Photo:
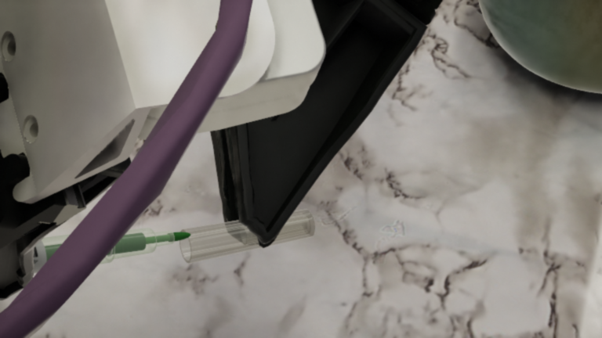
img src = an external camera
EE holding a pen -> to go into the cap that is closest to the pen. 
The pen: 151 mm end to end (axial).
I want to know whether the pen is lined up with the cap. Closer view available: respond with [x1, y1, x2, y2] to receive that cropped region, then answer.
[110, 180, 220, 290]
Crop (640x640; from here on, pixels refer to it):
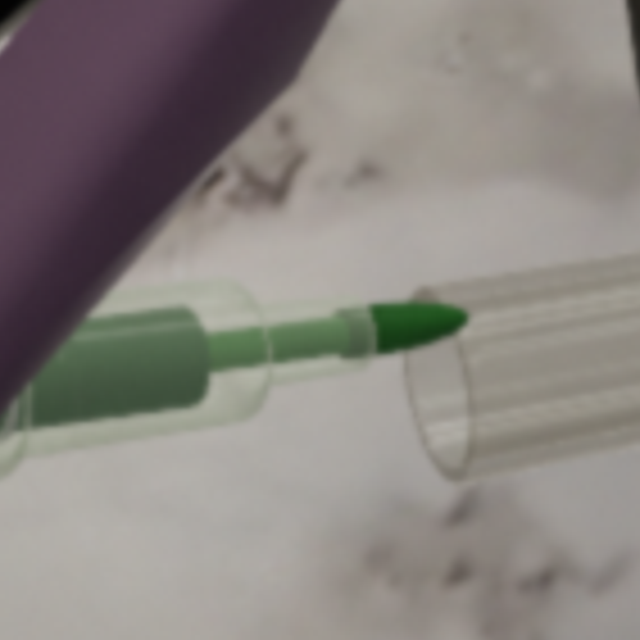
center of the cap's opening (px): [438, 386]
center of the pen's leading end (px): [469, 317]
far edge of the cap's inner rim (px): [413, 390]
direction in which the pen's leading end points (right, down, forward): [0.86, -0.11, 0.50]

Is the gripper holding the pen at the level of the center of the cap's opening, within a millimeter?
yes
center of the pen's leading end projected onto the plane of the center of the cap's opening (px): [472, 316]

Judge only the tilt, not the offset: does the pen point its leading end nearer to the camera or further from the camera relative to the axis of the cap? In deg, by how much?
8.0° further

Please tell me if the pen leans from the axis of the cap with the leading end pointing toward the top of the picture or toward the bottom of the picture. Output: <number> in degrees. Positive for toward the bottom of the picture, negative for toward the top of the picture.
2.7

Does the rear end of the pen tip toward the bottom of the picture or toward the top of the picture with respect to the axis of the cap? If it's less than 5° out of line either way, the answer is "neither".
neither

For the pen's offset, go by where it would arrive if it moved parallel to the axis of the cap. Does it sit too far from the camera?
No.

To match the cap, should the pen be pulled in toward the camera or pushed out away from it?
Pushed out

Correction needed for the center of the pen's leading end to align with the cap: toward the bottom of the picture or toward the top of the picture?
down
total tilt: 8.5°
